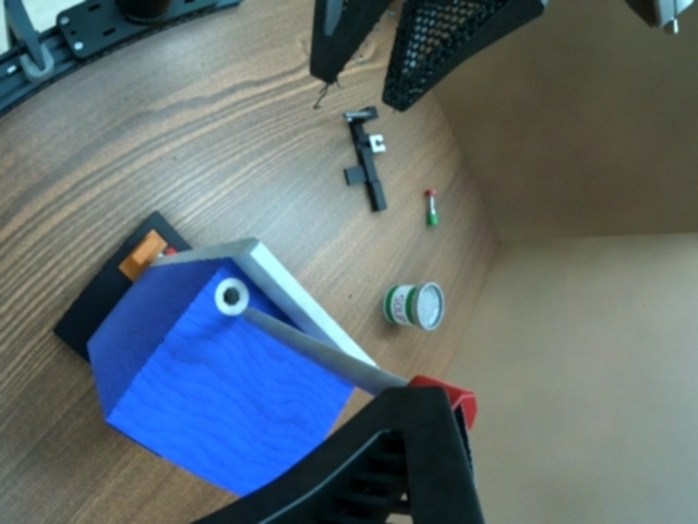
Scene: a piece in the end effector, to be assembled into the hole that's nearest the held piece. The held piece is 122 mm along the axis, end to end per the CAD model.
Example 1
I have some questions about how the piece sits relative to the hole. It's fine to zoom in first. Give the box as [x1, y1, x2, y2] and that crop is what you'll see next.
[180, 250, 290, 360]
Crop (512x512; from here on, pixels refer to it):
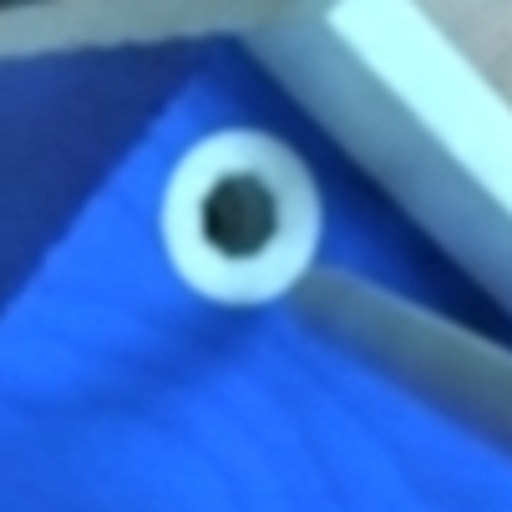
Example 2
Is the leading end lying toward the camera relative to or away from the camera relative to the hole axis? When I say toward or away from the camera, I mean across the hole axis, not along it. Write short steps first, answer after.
Leading end at (300, 289), hole at (243, 217)
Gap along the axis ≈ 4.9 mm
Pushed straight in, it lands at (280, 285)
Its miss has a component of 45.8 px away from the camera
Scale that way ≈ 8.49 px/mm
Offset = 45.8 / 8.49 = 5.4 mm
Answer: Away
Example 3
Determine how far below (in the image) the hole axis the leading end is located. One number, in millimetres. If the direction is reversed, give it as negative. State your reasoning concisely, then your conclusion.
Leading end at (300, 289), hole at (243, 217)
Gap along the axis ≈ 4.9 mm
Pushed straight in, it lands at (280, 285)
Its miss has a component of 62.3 px down in the image
Scale that way ≈ 9.51 px/mm
Offset = 62.3 / 9.51 = 6.6 mm
Answer: 6.6
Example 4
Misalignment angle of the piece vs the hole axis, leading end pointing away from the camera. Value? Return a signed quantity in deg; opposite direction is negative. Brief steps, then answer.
Leading end at (300, 289)
30 mm back along its center line: (427, 360)
If it were straight, that would be at (452, 316)
The difference has a component of 17.8 px toward the camera
At about 9.58 px/mm, that's 17.8 / 9.58 = 1.9 mm
Its back end leans asin(1.9 / 30) = 4° that way, so its leading end points away from the camera
Answer: 4
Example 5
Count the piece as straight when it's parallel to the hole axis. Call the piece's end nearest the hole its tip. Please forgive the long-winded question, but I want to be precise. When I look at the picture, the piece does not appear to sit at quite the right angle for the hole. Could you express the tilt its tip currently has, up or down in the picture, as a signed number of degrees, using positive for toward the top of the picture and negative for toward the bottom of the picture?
+8°
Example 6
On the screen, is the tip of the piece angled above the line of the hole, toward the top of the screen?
Yes
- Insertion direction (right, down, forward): [-0.68, 0.04, 0.73]
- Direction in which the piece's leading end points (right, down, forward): [-0.62, -0.09, 0.78]
